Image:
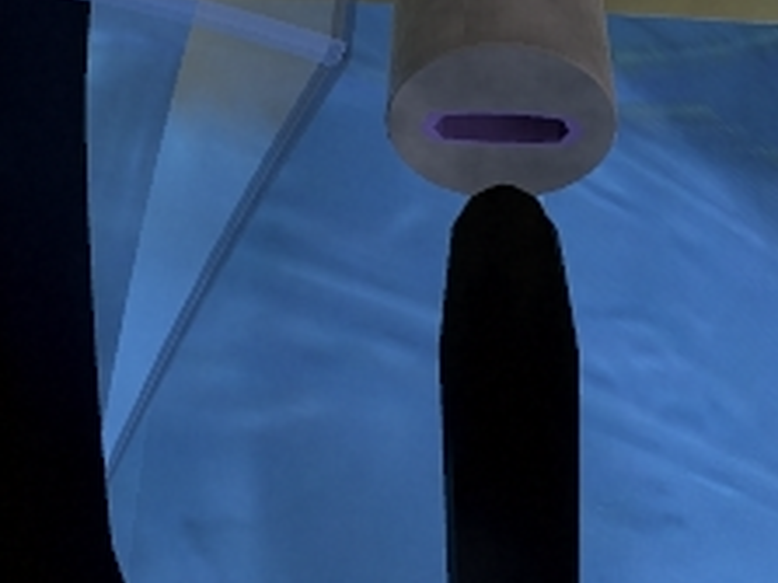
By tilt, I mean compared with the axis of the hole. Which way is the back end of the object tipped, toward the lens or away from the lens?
Away from the lens

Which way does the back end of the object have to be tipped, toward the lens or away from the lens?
Toward the lens

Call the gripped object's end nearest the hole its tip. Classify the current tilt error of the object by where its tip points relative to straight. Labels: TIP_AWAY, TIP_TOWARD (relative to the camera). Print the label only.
TIP_TOWARD

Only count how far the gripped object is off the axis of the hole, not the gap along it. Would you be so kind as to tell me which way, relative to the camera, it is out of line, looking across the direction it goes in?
Toward the camera

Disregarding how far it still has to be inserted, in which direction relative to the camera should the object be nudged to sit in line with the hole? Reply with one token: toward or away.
away
